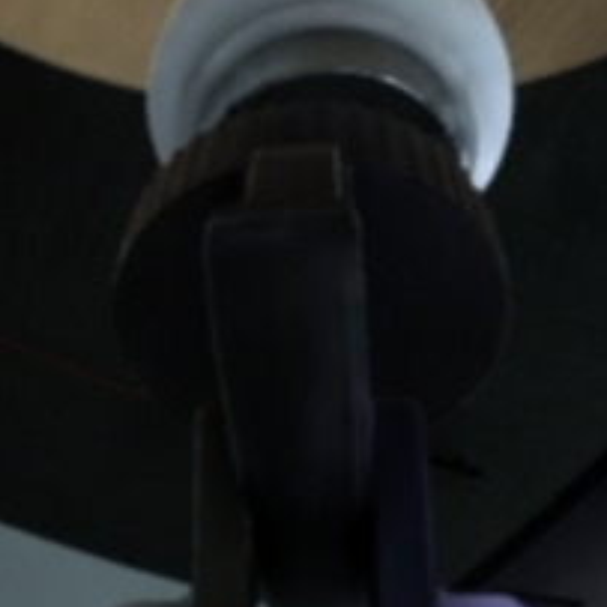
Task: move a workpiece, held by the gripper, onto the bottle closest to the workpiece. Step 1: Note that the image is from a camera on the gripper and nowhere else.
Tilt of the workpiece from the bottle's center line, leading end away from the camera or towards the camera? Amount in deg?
Away, 1 deg

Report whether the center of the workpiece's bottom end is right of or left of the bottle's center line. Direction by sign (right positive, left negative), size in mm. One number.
-4

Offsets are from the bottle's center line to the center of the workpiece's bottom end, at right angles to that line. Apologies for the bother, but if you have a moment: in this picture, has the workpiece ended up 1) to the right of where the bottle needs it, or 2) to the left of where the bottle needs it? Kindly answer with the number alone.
2

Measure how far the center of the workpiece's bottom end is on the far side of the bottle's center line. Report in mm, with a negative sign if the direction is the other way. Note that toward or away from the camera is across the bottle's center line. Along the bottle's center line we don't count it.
4

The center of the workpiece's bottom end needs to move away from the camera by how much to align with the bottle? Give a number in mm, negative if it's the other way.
-4

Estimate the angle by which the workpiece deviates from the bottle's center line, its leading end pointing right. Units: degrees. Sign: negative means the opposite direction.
-1

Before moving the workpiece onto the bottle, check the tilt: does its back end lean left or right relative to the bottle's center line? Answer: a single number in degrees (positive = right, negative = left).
1
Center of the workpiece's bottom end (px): [312, 262]
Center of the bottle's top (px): [331, 191]
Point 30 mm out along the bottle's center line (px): [333, 281]
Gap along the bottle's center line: 20 mm
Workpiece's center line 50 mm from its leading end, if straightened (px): [307, 470]
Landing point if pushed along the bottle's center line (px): [313, 206]
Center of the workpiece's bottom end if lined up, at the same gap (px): [332, 247]
